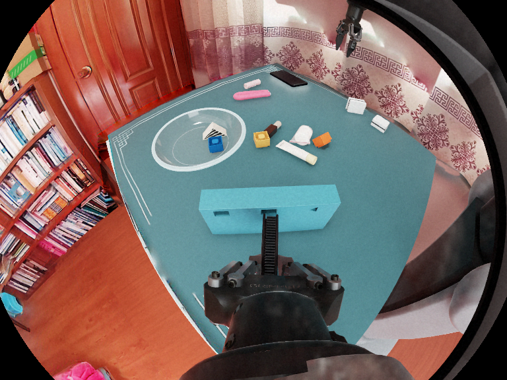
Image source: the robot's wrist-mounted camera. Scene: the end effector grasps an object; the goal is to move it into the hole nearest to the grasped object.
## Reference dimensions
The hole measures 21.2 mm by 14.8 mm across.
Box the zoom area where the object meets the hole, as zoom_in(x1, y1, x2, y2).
zoom_in(220, 180, 320, 280)
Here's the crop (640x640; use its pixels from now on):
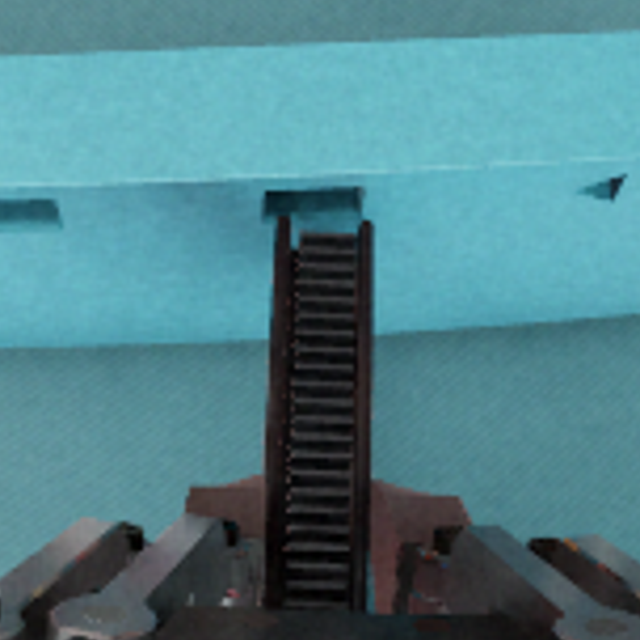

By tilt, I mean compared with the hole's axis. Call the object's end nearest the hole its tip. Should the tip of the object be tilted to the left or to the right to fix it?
The tip should be tilted to the left.

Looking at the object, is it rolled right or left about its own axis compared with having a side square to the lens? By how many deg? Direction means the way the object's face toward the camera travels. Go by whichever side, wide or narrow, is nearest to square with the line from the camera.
right, 4°

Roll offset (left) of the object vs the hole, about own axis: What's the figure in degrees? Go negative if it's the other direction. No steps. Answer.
-1

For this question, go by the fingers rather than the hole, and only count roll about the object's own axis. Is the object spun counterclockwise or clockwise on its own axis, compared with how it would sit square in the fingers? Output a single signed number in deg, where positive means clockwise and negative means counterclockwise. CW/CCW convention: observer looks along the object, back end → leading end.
+1

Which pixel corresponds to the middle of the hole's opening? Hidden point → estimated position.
(313, 205)

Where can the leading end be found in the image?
(323, 230)

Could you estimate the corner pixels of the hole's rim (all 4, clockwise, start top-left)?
(263, 191), (366, 186), (360, 219), (262, 224)

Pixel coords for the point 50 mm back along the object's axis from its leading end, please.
(315, 460)

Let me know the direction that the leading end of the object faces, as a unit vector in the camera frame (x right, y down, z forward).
[0.07, -0.83, 0.56]

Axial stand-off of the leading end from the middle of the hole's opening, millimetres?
4.0 mm

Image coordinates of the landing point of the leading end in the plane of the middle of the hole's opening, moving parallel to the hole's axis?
(321, 213)

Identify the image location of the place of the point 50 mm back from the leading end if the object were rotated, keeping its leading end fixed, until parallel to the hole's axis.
(341, 459)

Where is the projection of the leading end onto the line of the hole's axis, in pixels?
(314, 222)
